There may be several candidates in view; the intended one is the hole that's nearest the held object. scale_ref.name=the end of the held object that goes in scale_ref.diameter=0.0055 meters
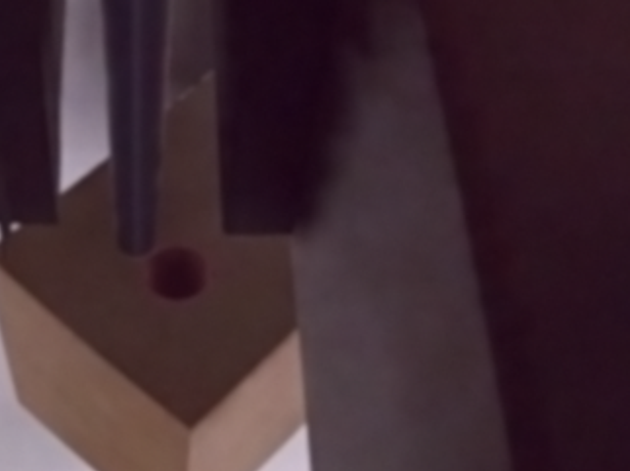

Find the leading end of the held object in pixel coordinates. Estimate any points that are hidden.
(136, 248)
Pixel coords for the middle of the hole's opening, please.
(177, 273)
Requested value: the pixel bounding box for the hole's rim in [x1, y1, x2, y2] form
[144, 247, 209, 300]
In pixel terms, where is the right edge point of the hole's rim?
(209, 273)
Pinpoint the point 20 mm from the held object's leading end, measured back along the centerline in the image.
(135, 144)
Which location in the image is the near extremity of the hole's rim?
(177, 300)
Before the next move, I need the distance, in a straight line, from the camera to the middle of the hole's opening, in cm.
13.9 cm
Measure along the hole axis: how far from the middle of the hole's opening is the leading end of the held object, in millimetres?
12.4 mm
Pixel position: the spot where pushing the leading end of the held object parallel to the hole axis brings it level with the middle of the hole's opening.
(137, 299)
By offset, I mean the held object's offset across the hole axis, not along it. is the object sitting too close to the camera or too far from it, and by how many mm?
too close to the camera, 3.5 mm
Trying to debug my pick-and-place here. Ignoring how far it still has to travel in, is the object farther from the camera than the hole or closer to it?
Closer
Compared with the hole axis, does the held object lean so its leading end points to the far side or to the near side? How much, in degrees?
1° to the near side
